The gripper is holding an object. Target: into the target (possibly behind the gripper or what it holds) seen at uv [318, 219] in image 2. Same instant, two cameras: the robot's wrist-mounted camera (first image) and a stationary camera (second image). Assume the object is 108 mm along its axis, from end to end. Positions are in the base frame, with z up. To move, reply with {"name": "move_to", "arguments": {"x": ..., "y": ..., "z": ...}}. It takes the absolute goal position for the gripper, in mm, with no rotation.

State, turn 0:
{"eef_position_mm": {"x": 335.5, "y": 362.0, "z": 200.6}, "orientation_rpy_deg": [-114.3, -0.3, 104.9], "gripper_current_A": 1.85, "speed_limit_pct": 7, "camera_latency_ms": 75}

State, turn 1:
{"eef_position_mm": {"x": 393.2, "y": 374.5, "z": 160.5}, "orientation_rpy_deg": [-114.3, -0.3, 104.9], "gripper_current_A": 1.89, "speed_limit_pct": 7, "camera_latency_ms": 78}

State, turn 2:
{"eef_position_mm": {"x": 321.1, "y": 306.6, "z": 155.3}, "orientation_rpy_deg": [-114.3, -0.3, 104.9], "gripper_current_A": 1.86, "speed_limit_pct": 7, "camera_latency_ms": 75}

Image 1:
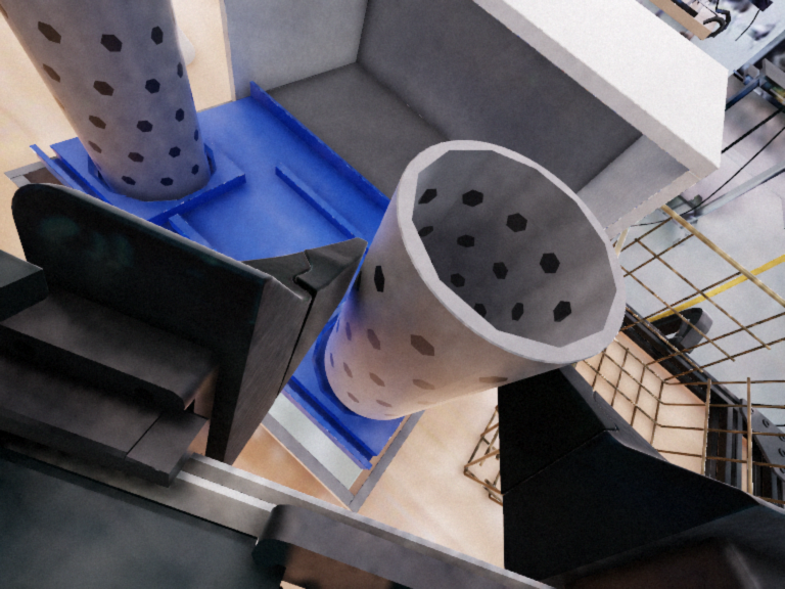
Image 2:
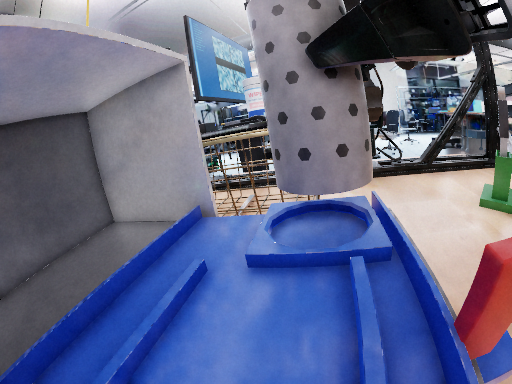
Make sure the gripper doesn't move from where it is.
{"name": "move_to", "arguments": {"x": 321.1, "y": 306.6, "z": 155.3}}
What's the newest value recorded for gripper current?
1.86 A
